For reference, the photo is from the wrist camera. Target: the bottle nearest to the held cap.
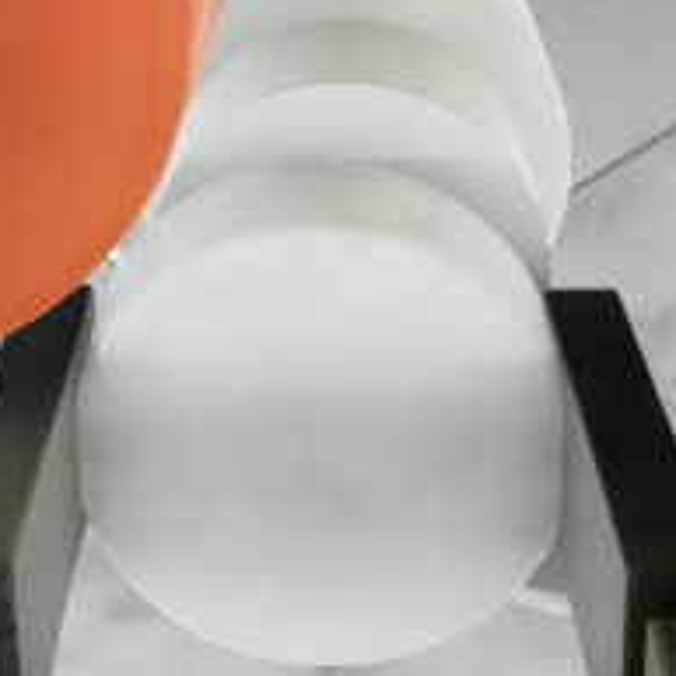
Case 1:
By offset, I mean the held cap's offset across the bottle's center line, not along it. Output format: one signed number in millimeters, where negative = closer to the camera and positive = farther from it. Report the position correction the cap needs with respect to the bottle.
-10.2
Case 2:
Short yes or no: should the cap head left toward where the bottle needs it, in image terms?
No
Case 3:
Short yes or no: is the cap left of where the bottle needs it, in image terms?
Yes
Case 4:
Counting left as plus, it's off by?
2.4 mm
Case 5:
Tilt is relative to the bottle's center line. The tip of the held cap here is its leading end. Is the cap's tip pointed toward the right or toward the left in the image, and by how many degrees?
Toward the left, 1.8°
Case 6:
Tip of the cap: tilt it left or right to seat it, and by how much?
Right by 1.8°
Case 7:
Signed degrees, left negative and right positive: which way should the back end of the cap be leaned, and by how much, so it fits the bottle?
-1.8°
